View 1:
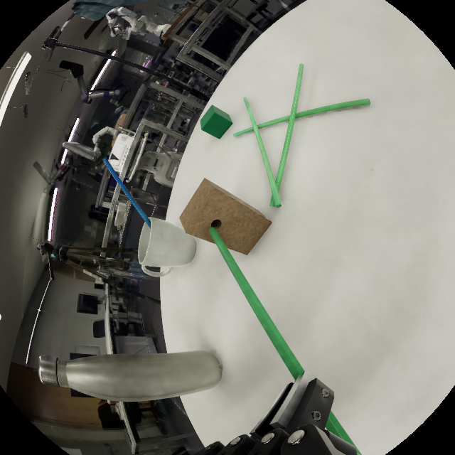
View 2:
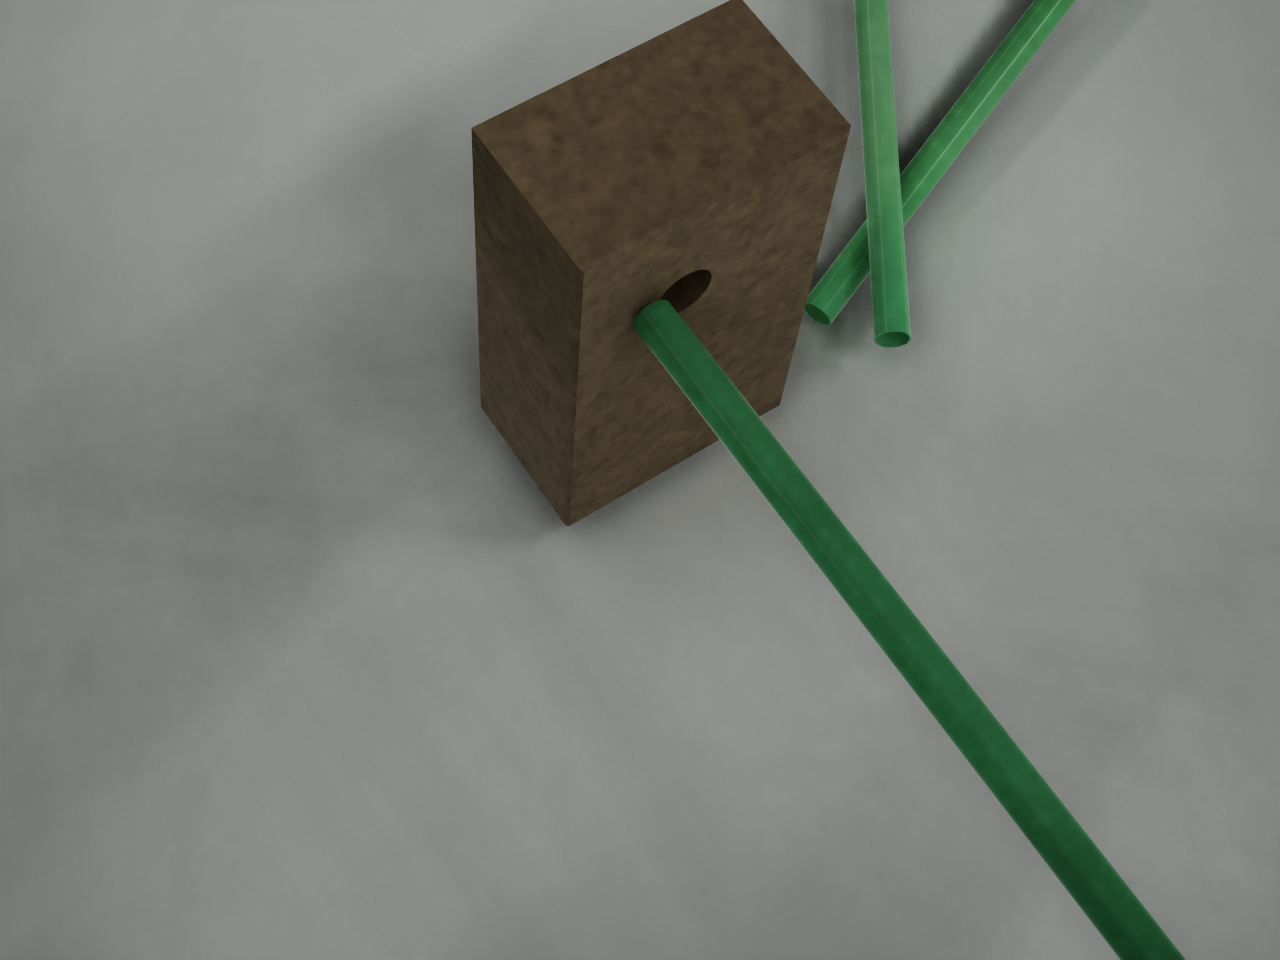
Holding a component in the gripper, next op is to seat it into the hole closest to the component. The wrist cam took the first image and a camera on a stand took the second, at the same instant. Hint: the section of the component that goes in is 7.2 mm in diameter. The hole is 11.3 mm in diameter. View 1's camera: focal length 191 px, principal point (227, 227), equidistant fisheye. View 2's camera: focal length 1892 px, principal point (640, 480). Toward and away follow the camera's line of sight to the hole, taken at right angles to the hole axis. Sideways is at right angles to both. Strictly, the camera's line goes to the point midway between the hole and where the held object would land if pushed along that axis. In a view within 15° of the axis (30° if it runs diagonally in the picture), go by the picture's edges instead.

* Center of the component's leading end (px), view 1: (212, 230)
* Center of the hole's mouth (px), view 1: (216, 224)
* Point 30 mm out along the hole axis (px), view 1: (228, 241)
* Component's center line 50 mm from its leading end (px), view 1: (231, 262)
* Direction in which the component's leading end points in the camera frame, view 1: [-0.37, -0.52, 0.78]
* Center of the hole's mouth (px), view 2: (683, 293)
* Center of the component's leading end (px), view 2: (651, 315)
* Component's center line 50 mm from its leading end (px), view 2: (828, 541)
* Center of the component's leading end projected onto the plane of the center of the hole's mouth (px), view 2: (648, 311)
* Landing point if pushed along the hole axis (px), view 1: (212, 229)

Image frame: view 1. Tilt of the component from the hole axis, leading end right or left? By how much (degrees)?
Right, 2°

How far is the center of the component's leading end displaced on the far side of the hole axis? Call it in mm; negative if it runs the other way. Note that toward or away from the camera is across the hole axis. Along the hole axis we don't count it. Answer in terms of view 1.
3

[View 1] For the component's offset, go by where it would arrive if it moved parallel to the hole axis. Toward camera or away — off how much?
3 mm away from the camera.

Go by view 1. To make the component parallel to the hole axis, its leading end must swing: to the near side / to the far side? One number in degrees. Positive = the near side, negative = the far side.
2

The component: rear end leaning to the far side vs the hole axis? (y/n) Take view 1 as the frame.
No

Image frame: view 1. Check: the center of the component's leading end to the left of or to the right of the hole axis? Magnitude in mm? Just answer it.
Left, 7 mm

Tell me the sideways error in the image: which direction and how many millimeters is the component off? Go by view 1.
Left, 7 mm
